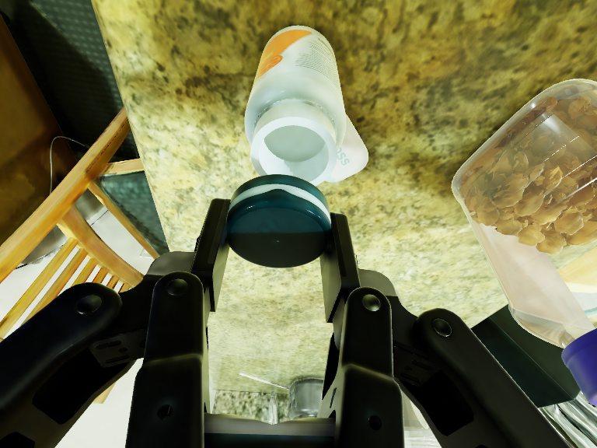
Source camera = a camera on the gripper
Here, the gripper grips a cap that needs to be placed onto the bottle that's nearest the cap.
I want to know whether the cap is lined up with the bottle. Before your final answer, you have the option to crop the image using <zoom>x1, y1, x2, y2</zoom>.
<zoom>150, 40, 390, 280</zoom>
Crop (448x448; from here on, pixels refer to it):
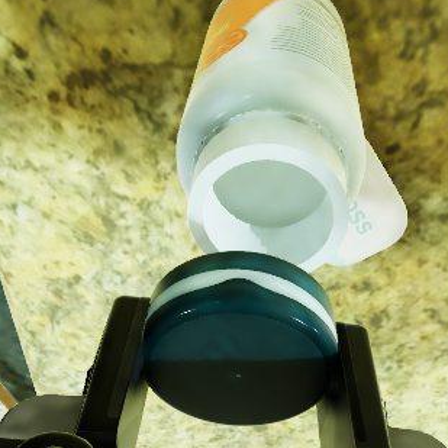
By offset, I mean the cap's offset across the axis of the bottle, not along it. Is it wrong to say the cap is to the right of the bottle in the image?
Yes
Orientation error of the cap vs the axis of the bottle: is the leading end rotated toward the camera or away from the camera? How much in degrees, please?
0°
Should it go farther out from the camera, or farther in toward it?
Farther in toward the camera, 9 mm.
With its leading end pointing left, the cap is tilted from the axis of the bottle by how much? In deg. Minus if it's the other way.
1
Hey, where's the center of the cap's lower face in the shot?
(242, 322)
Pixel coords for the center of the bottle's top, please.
(268, 220)
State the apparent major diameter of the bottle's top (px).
162 px
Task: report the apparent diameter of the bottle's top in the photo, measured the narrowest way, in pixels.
135 px
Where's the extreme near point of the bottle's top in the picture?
(275, 144)
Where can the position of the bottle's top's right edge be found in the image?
(348, 228)
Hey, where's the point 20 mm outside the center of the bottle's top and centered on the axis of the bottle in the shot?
(264, 276)
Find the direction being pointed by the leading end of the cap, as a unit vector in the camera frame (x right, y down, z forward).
[0.01, -0.75, 0.66]
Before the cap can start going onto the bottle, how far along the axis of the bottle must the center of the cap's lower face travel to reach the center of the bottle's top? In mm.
25 mm
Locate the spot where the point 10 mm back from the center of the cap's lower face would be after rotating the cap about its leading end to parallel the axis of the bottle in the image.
(238, 357)
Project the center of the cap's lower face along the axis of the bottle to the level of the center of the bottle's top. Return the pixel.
(249, 250)
